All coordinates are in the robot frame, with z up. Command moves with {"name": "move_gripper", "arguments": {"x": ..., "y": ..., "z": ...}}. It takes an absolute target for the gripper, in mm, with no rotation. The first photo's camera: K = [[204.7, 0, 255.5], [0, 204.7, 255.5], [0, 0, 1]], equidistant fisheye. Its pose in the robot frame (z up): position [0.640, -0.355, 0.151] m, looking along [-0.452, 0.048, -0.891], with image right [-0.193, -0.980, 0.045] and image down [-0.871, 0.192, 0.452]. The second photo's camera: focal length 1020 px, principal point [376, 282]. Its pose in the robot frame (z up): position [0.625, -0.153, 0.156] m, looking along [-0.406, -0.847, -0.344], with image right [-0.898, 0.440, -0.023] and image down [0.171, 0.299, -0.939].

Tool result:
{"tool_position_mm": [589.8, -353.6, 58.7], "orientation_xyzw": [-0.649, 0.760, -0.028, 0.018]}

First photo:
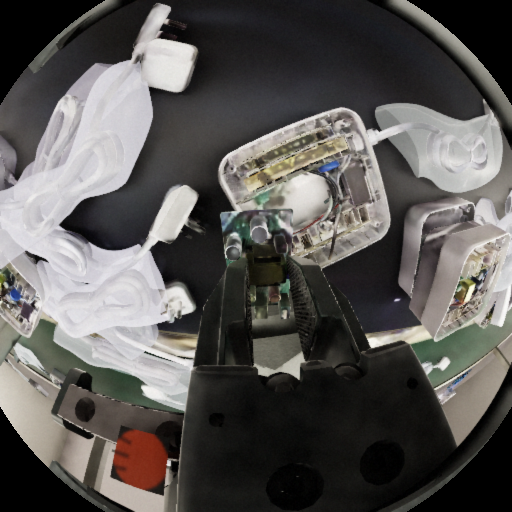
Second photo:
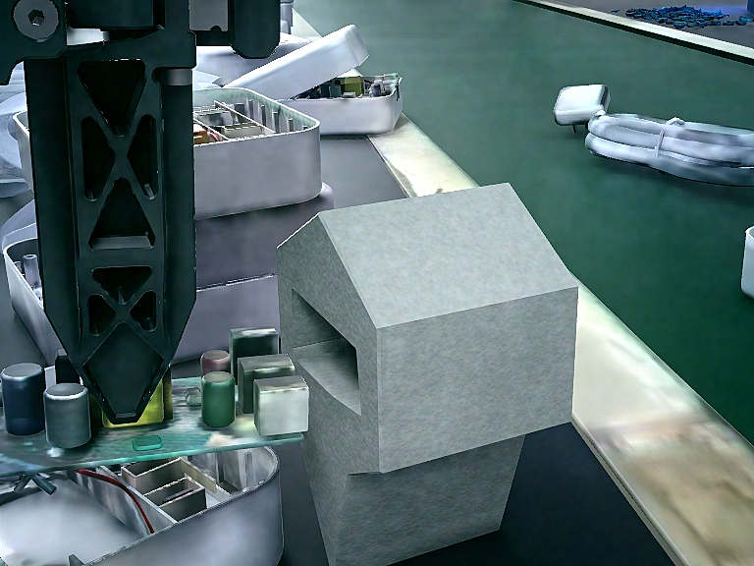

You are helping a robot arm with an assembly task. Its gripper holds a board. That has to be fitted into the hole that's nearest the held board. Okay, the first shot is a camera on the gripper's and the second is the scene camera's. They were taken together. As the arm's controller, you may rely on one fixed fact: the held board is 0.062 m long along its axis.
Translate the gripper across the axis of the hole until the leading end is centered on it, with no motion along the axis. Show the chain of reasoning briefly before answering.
Now at [589.8, -353.6, 58.7]
Move by [0.0, -3.5, 4.0]
x: 589.8 + 0.0 = 589.8
y: -353.6 - 3.5 = -357.1
z: 58.7 + 4.0 = 62.7
Answer: {"name": "move_gripper", "arguments": {"x": 589.8, "y": -357.1, "z": 62.7}}
